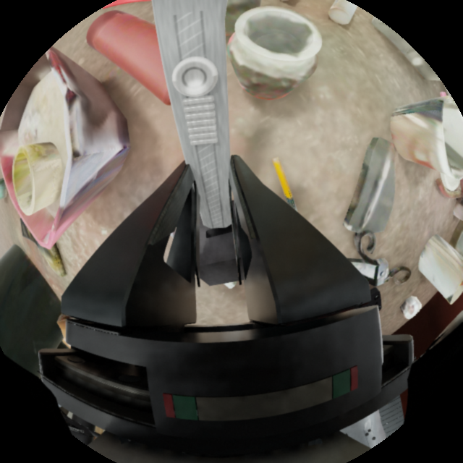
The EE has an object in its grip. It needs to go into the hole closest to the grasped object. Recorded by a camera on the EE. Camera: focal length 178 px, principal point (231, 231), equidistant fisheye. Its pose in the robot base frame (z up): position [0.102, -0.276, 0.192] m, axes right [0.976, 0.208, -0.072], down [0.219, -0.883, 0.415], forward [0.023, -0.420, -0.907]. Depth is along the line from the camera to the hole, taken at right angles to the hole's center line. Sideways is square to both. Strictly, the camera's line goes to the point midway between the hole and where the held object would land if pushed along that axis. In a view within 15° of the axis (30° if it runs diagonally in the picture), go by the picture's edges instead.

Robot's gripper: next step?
Tilt the object's back end 11° to the left and 13° further from the camera, pivoting on its leading end. Twist it 3° anticlockwise, as seen from its back end. Move the object 1.4 mm to the left and 2.8 mm nearer to the camera. Then guide it straight in.
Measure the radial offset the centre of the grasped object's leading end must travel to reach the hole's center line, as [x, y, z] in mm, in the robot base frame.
[0.5, -1.5, 2.7]
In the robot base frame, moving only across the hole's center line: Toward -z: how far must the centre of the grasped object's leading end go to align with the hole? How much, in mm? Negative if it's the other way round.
-2.7
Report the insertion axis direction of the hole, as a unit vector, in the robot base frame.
[0.43, -0.76, -0.49]
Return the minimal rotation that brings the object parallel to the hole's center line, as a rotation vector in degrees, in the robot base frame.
[-3, -10, 13]
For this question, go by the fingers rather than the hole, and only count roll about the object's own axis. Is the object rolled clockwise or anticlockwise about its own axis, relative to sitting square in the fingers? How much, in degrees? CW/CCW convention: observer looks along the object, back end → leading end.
Clockwise, 1°
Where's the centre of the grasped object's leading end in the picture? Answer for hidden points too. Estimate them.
(218, 224)
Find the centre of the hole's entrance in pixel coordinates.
(219, 230)
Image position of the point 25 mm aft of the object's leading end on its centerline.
(215, 203)
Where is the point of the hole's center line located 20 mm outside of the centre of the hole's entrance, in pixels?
(209, 213)
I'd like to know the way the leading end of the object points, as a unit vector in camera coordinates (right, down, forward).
[0.02, 0.49, 0.87]
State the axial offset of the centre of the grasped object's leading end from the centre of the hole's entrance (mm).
3.3 mm
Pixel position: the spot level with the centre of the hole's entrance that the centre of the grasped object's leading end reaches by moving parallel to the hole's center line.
(219, 227)
